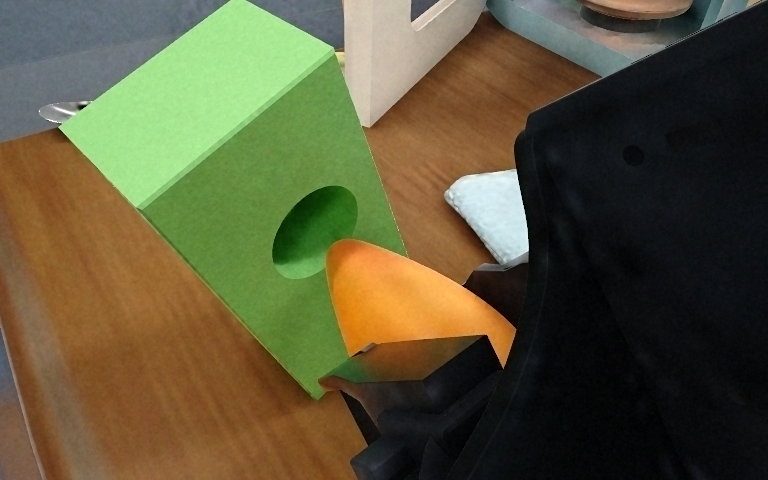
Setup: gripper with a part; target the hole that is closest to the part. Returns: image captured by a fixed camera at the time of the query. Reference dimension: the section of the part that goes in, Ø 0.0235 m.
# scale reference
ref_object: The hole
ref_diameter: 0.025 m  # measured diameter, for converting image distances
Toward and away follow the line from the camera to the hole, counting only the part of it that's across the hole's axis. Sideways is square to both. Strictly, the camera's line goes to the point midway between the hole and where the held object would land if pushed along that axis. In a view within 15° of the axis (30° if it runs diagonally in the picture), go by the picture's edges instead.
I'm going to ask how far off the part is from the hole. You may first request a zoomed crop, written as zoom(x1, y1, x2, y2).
zoom(220, 70, 510, 360)
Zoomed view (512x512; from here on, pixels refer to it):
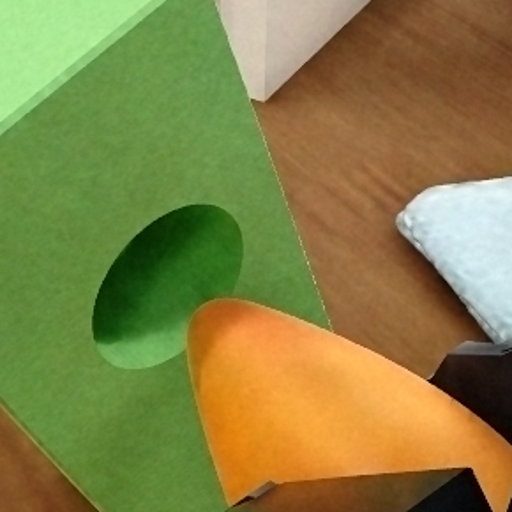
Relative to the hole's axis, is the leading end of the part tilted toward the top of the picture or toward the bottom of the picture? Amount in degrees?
Up, 8 degrees
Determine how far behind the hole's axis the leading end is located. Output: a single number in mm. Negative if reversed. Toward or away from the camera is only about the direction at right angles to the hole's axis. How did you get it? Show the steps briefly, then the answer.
Leading end at [202, 311], hole at [171, 288]
Gap along the axis ≈ 4.0 mm
Pushed straight in, it lands at [183, 295]
Its miss has a component of 13.9 px away from the viewer
Scale that way ≈ 4.54 px/mm
Offset = 13.9 / 4.54 = 3.1 mm
Answer: 3.1
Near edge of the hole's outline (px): [122, 249]
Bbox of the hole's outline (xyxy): [92, 203, 243, 368]
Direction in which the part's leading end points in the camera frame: [-0.59, -0.62, 0.51]
